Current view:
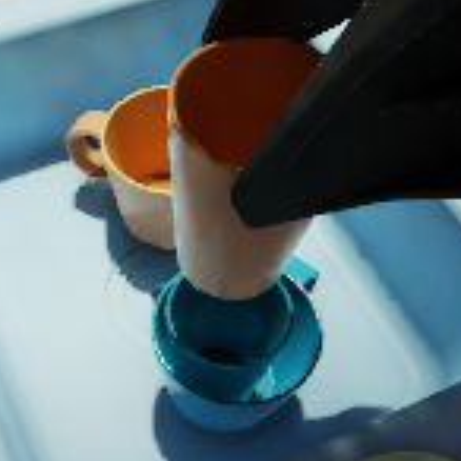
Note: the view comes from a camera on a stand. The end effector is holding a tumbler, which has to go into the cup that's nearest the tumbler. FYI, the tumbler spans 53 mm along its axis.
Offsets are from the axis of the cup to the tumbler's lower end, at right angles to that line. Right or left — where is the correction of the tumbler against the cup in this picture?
Right
